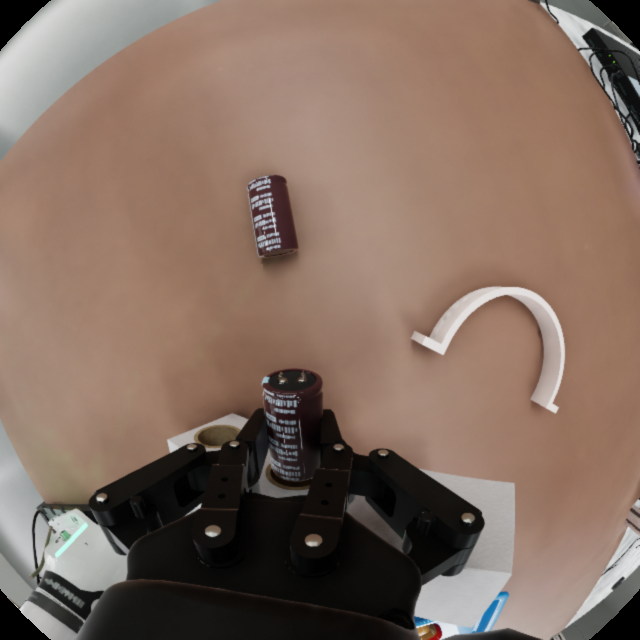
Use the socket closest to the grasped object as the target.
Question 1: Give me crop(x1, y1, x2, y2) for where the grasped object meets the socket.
crop(200, 360, 370, 530)
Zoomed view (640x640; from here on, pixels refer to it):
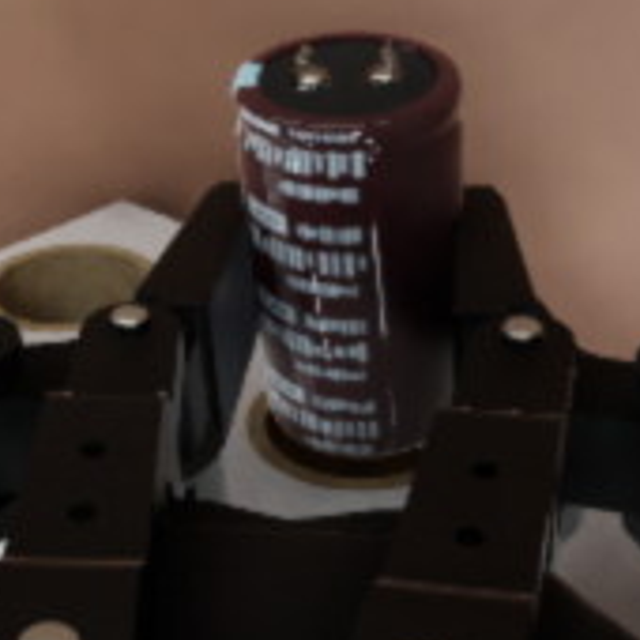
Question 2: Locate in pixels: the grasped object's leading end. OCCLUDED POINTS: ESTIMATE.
(365, 393)
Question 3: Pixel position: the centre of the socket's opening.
(365, 417)
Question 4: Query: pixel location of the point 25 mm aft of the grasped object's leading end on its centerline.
(357, 277)
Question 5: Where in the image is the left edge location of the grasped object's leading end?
(268, 396)
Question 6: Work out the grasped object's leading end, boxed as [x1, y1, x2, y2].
[268, 334, 462, 461]
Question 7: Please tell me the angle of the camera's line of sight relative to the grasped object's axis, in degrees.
48
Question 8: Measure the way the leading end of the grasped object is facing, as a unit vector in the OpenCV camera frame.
[0.01, 0.97, 0.24]
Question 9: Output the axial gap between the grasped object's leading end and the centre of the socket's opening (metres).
0.0052
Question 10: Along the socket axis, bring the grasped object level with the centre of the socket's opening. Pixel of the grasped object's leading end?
(366, 418)
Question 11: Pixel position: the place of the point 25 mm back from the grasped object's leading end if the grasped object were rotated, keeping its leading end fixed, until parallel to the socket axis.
(359, 266)
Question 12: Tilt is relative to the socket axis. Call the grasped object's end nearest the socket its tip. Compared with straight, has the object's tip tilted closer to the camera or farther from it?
Farther from the camera.
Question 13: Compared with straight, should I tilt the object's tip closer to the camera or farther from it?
Closer to the camera.
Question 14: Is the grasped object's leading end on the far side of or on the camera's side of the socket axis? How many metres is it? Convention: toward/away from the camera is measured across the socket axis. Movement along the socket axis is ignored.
0.0001 m to the camera's side
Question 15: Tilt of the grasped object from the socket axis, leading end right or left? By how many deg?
1° right
